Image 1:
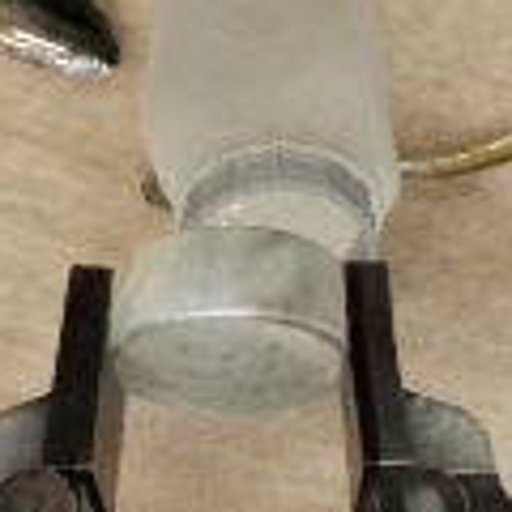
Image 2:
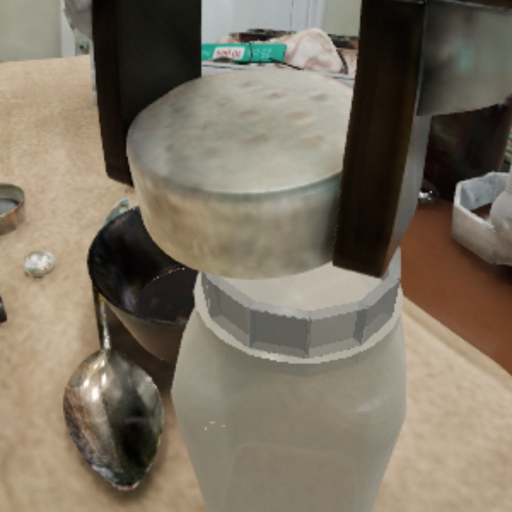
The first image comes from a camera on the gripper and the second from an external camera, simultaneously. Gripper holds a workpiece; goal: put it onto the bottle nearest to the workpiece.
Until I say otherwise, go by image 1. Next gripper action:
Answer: Tilt the workpiece's back end 10.1° toward the viewer, pivoting on its leading end. Shift the workpiece 8.6 mm to the right. Then slide it straight on.
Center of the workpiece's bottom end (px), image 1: (230, 289)
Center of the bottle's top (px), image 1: (278, 256)
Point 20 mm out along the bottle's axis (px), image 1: (281, 346)
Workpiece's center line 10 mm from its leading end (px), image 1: (230, 341)
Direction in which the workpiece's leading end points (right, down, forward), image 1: [-0.02, -0.88, 0.47]
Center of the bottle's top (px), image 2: (301, 248)
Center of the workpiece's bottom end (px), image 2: (260, 196)
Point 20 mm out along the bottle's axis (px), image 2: (308, 142)
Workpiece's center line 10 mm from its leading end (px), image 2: (256, 147)
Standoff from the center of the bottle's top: 7.9 mm
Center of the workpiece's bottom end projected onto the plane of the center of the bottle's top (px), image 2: (259, 234)
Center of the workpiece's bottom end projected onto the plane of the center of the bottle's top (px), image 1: (230, 255)

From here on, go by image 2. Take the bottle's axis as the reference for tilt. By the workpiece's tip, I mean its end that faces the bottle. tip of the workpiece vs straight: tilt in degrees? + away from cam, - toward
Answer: +9.3°
